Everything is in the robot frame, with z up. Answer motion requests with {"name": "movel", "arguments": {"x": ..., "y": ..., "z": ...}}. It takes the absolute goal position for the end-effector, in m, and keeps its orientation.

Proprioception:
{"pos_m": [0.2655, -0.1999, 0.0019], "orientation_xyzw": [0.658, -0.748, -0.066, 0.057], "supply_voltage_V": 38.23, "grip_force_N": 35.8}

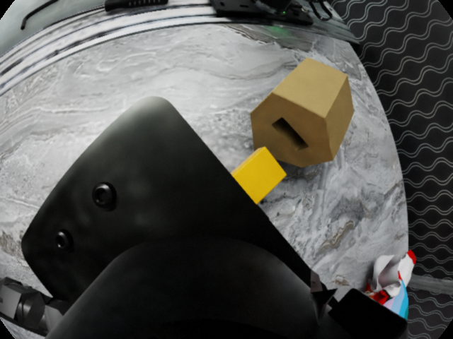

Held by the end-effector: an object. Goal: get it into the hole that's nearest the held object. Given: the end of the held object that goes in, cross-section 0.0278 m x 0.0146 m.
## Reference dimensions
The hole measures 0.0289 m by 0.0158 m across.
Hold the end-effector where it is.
{"name": "movel", "arguments": {"x": 0.2655, "y": -0.1999, "z": 0.0019}}
